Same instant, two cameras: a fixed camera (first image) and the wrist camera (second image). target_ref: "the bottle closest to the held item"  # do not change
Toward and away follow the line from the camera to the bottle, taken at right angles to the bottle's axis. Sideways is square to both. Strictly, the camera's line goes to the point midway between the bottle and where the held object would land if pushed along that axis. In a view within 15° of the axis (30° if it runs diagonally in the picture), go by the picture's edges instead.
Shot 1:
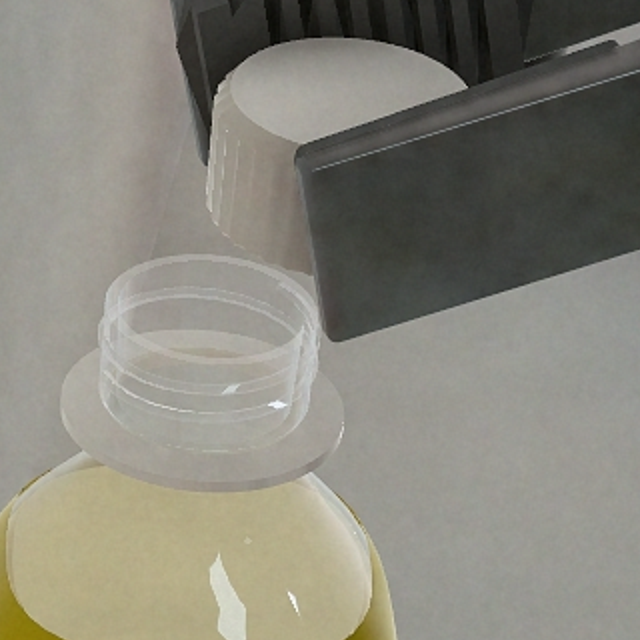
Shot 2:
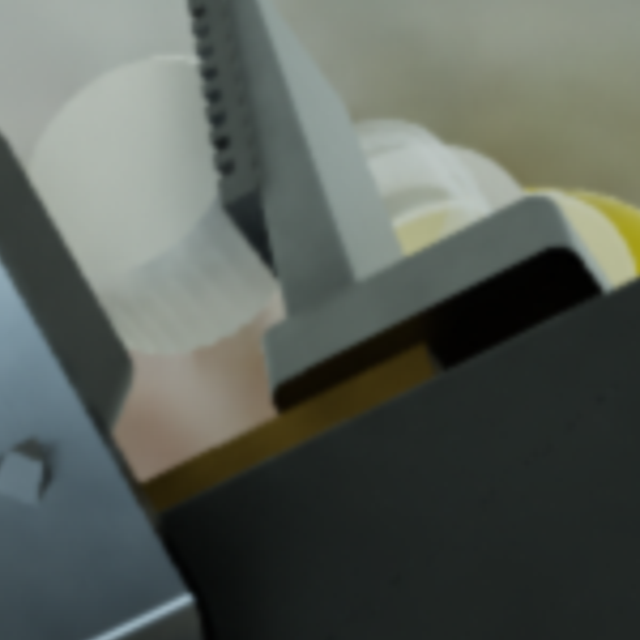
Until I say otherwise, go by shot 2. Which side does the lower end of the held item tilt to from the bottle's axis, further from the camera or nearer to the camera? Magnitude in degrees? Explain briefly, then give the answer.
Lower end at (193, 233)
10 mm back along its center line: (149, 187)
If it were straight, that would be at (150, 187)
The difference has a component of 0.7 px further from the camera
At about 6.69 px/mm, that's 0.7 / 6.69 = 0.1 mm
Its upper end leans asin(0.1 / 10) = 1° that way, so its lower end points nearer to the camera
Answer: Nearer, 1°

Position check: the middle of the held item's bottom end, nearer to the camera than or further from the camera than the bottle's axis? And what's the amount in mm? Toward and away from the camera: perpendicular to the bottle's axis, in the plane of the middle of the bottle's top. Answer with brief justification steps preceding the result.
Shot 2: lower end at (193, 233), bottle at (363, 209)
Shot 1: lower end at (339, 213), bottle at (211, 308)
Let g be the gap along the axis, d the offset away from shot 2's camera, and s the offset to the right in shot 2
s ≈ -16.9 mm
In shot 2 it looks 10.0 mm out along the axis: 0.63 g + 0.78 d + 0.04 s = 10.0
In shot 1 it looks 12.0 mm out along the axis: 0.86 g - 0.35 d + 0.37 s = 12.0
Solving: g = 20.2 mm, d = -2.6 mm
Answer: Nearer, 2.6 mm
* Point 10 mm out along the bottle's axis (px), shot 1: (218, 234)
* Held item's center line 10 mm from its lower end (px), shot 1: (347, 135)
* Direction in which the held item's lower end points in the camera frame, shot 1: [-0.06, 0.85, 0.52]
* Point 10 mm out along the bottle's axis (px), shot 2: (327, 166)
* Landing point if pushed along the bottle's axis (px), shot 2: (273, 317)
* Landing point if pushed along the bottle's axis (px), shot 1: (322, 365)
